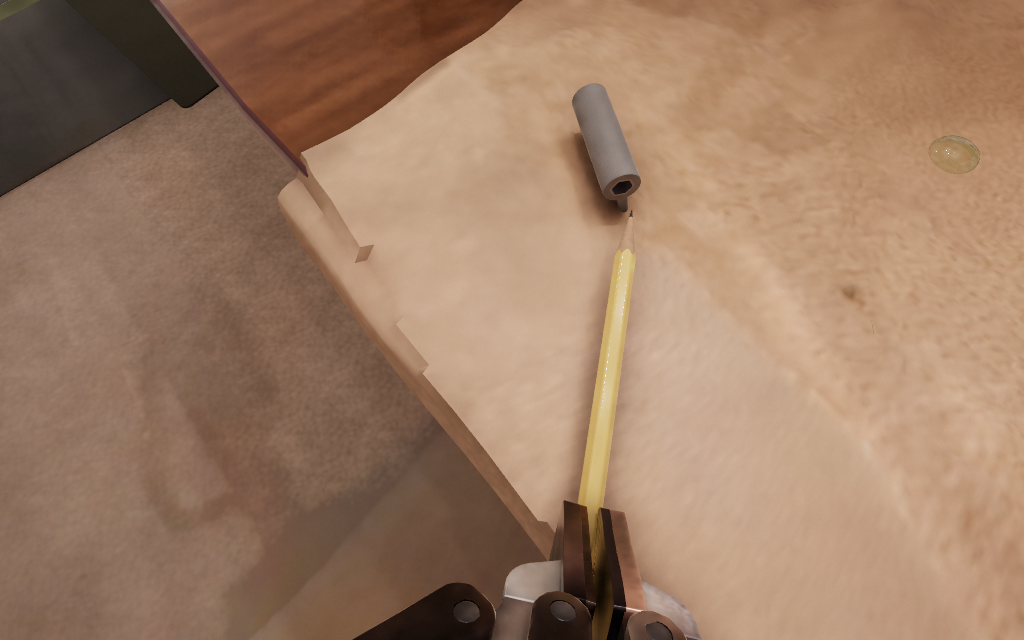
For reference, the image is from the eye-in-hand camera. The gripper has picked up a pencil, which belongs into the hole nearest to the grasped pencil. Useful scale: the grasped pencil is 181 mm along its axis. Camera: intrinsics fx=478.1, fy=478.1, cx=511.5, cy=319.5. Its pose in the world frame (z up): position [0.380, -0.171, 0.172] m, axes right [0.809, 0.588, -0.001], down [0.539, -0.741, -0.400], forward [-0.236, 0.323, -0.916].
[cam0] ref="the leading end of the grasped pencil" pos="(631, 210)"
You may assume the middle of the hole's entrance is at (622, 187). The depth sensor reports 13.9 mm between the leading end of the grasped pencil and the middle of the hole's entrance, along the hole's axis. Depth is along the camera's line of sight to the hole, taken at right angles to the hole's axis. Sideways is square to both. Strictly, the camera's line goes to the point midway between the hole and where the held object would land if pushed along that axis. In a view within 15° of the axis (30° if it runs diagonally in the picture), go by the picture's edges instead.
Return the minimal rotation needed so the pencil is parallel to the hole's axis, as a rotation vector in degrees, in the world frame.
[-2, -2, 23]

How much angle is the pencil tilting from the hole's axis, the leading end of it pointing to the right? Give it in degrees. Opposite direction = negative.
22

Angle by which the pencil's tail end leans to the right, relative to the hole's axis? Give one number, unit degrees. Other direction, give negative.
-22

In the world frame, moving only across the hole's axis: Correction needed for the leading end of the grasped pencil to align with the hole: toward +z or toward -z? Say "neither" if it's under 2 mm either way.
-z

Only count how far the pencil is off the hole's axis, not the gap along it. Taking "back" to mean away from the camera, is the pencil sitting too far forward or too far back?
too far forward

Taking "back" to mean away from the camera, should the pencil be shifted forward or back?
back

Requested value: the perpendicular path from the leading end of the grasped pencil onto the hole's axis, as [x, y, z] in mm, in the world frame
[0.9, 0.9, -4.3]

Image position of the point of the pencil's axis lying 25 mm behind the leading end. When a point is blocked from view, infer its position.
(623, 268)

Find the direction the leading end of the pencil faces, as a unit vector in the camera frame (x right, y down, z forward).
[0.21, -0.91, 0.35]

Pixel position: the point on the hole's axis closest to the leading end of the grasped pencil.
(632, 216)

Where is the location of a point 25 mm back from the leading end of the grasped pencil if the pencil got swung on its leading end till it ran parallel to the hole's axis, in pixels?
(652, 266)

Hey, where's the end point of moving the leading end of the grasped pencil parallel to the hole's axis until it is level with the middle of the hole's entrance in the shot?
(621, 181)
